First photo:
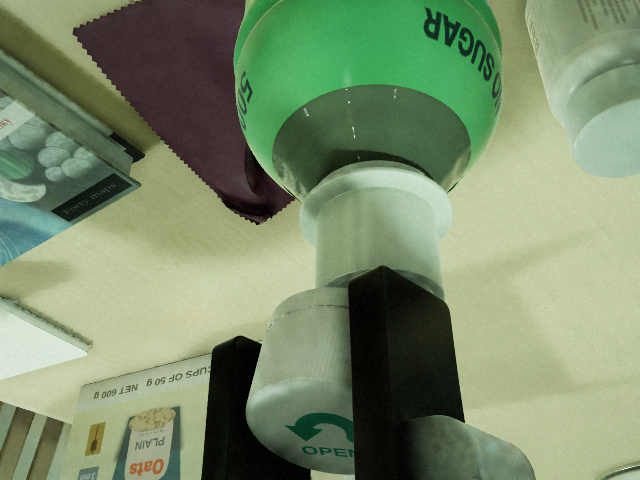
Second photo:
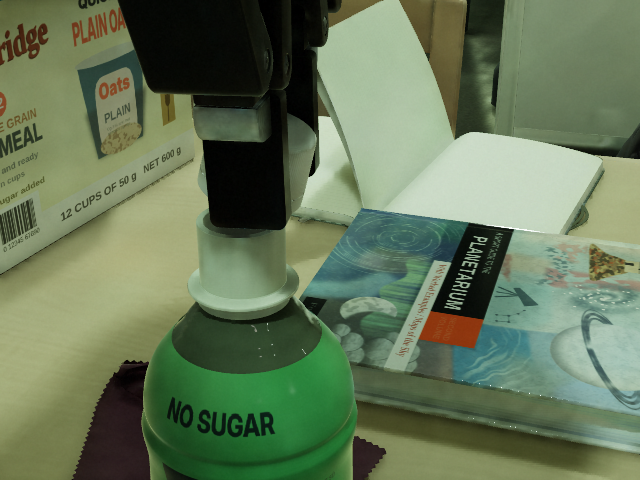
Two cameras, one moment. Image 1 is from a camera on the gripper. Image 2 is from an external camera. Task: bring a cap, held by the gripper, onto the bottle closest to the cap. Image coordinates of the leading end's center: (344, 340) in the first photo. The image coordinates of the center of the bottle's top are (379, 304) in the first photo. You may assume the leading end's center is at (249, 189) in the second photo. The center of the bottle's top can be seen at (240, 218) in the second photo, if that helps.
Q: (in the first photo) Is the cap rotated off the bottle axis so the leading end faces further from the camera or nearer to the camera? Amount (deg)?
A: 12 deg further
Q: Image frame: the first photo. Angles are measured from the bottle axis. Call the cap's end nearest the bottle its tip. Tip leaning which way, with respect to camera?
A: Away from the camera.
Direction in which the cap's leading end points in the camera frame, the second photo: [-0.25, 0.84, 0.48]
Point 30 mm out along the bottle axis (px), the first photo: (387, 459)
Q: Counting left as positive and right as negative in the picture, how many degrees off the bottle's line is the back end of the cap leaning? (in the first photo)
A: 9°
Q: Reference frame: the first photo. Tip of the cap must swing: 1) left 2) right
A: 1
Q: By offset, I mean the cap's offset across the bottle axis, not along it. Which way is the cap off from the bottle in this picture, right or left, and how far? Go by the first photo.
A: Left, 7 mm
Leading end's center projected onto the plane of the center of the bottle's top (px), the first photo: (344, 317)
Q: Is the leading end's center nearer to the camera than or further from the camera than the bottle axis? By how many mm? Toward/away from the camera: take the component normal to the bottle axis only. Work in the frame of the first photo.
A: 5 mm further
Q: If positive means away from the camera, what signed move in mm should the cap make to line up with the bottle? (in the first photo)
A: -5 mm
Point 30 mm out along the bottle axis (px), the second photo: (236, 117)
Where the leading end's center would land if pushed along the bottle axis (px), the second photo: (250, 206)
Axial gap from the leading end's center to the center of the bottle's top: 5 mm
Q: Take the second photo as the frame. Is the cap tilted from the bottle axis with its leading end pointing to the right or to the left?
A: Left
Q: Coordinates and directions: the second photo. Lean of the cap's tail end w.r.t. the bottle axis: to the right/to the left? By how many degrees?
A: 14 deg right
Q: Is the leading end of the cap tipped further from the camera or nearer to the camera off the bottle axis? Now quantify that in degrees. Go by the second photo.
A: 5 deg further
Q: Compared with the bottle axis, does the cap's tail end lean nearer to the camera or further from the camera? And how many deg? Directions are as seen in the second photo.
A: 5 deg nearer
